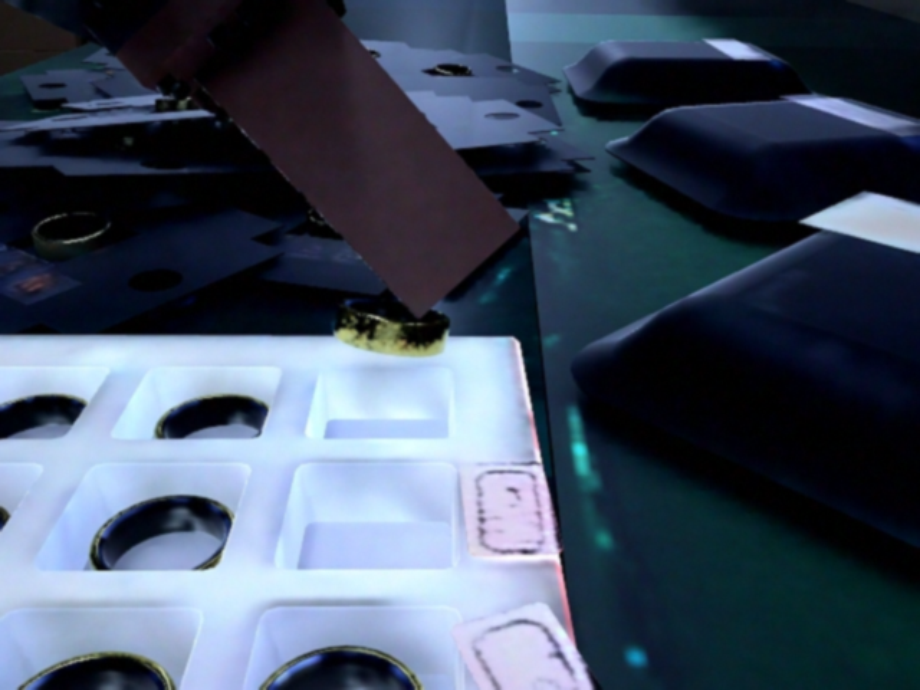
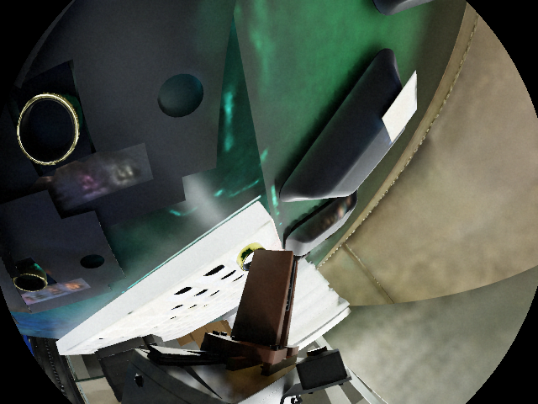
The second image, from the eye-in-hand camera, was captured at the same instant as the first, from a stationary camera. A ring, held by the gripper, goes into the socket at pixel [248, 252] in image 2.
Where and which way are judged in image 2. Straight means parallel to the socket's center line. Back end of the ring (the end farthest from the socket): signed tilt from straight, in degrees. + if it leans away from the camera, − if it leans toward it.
-15°
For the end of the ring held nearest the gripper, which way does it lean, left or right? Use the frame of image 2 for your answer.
right
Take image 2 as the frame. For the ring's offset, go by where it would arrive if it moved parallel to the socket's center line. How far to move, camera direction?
13.6 mm away from the camera.
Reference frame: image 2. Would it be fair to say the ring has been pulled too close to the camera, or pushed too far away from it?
pulled
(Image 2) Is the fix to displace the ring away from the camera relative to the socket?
Yes
